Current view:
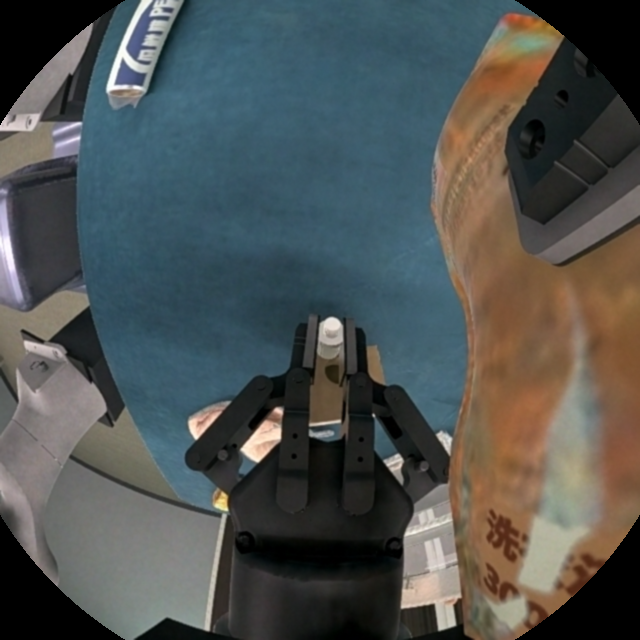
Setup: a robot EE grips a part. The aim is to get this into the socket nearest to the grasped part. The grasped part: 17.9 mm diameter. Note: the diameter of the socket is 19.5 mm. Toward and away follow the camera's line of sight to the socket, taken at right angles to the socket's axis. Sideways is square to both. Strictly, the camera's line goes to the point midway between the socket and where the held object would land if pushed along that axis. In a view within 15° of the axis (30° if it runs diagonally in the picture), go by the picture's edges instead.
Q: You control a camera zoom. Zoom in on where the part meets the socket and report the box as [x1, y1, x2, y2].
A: [270, 310, 370, 410]
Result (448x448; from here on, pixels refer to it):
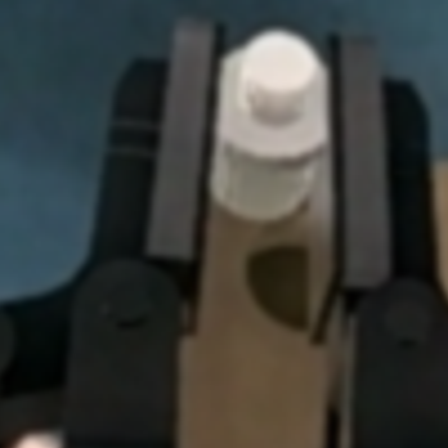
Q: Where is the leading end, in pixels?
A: (259, 177)
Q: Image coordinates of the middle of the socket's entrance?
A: (307, 271)
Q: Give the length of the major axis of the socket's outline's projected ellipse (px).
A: 126 px
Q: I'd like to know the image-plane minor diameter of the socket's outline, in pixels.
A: 118 px
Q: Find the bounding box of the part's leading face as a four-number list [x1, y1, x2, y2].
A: [207, 134, 310, 223]
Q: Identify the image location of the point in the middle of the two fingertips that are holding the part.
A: (269, 107)
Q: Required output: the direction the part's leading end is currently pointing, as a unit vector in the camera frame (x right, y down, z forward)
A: [-0.07, 0.61, 0.79]
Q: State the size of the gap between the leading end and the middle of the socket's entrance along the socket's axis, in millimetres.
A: 16.8 mm
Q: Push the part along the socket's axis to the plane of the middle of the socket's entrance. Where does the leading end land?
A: (242, 216)
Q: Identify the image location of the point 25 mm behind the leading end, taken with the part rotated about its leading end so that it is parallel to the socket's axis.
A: (290, 105)
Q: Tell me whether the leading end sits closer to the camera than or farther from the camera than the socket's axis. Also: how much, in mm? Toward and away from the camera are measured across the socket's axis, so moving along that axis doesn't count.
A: Farther, 2.8 mm
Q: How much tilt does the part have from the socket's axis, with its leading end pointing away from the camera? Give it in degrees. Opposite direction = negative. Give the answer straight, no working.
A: -7
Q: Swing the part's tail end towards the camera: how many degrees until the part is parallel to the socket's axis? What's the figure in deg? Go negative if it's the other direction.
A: +7
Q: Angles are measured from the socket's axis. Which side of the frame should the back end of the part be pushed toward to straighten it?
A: Right
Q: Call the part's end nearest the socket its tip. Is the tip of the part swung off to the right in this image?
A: Yes.
